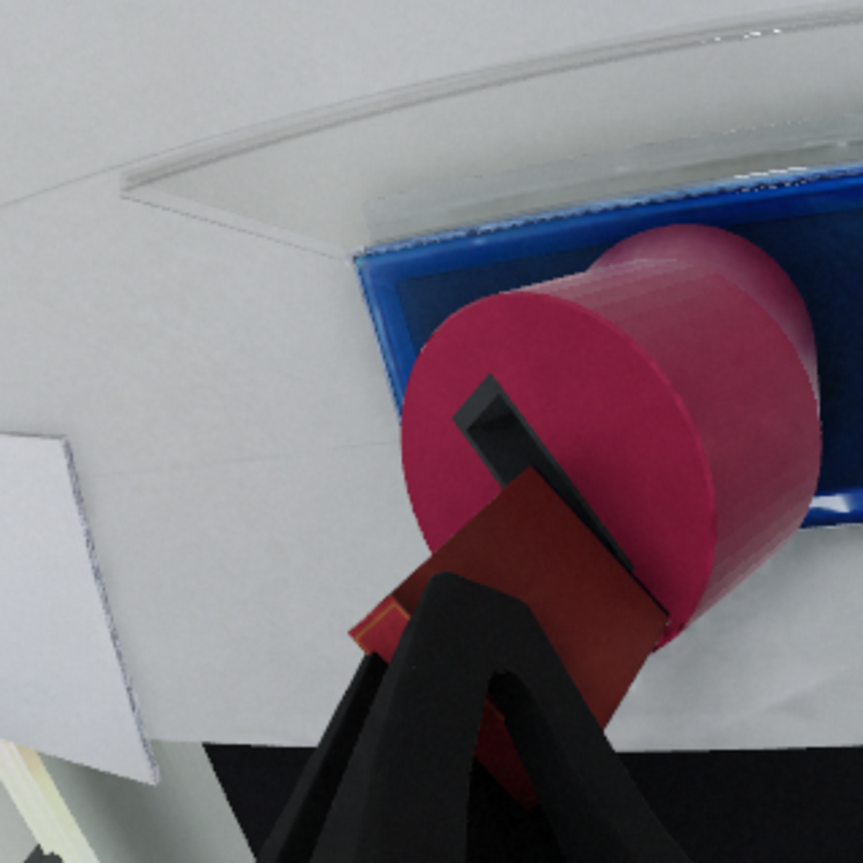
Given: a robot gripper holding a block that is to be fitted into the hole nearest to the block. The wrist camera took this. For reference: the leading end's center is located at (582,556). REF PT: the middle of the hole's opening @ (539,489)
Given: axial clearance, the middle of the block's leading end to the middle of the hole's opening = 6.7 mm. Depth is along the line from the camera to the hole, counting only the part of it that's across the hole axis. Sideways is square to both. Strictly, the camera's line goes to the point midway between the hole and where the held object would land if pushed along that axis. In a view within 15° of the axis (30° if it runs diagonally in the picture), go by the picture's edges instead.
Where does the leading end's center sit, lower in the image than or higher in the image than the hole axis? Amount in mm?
lower, 12.7 mm
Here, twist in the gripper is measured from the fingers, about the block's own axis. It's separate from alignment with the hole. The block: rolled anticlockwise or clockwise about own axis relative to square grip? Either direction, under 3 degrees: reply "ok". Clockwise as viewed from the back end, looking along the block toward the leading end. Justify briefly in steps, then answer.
Across its leading end, its midline runs from (513,480) to (650,631)
Square in the fingers, that would run from (513,480) to (650,630)
So it's rolled about 0°
Answer: ok
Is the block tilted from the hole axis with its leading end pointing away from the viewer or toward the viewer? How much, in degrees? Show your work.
Leading end at (582,556)
10 mm back along its center line: (558,586)
If it were straight, that would be at (543,580)
The difference has a component of 8.9 px toward the viewer
At about 4.79 px/mm, that's 8.9 / 4.79 = 1.9 mm
Its back end leans asin(1.9 / 10) = 11° that way, so its leading end points away from the viewer
Answer: away, 11 degrees
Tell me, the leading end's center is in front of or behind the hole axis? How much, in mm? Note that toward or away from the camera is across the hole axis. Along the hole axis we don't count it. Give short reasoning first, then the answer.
Leading end at (582,556), hole at (539,489)
Gap along the axis ≈ 6.7 mm
Pushed straight in, it lands at (606,541)
Its miss has a component of 33.9 px toward the viewer
Scale that way ≈ 4.56 px/mm
Offset = 33.9 / 4.56 = 7.4 mm
Answer: in front, 7.4 mm
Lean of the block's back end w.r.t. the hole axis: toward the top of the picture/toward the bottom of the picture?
down
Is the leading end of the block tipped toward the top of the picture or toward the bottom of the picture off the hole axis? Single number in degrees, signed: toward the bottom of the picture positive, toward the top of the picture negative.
-10
